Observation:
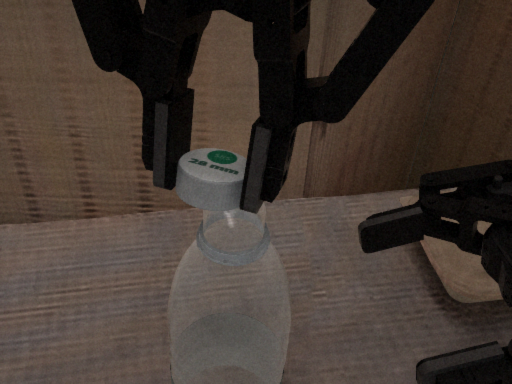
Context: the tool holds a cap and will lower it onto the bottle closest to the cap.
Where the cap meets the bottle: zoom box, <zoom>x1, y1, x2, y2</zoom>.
<zoom>130, 110, 290, 270</zoom>
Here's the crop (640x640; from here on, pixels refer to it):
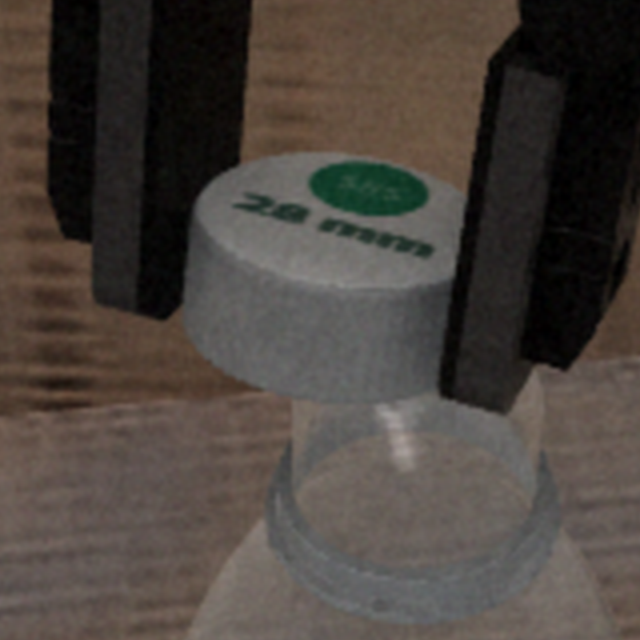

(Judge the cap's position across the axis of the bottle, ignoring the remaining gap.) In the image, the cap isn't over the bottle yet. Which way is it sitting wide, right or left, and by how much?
Left, 9.0 mm

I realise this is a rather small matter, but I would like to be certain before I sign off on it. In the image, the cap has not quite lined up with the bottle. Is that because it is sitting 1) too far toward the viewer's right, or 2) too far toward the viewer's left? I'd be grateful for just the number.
2

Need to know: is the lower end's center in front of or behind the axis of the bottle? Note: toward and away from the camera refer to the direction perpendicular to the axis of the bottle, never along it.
Behind

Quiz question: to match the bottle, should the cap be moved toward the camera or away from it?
Toward it

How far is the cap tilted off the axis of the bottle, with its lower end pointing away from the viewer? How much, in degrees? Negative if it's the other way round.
-11

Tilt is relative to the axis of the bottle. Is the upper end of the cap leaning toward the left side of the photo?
No

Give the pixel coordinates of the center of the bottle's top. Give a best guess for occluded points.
(418, 395)

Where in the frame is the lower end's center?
(332, 326)

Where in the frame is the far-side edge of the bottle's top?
(417, 313)

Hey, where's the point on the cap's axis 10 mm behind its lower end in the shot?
(341, 241)

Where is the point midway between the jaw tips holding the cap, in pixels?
(335, 267)

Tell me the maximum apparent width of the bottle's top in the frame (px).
251

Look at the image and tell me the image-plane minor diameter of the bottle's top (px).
169

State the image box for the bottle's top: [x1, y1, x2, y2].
[293, 313, 544, 483]

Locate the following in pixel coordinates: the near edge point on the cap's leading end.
(331, 406)

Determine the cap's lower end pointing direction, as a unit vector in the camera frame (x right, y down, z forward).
[-0.13, 0.86, 0.49]

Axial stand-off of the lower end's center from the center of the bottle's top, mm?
4.8 mm

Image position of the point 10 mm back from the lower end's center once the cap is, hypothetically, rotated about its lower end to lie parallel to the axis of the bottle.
(331, 250)

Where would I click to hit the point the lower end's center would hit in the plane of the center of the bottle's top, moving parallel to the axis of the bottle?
(332, 361)

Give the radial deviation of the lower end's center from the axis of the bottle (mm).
10.4
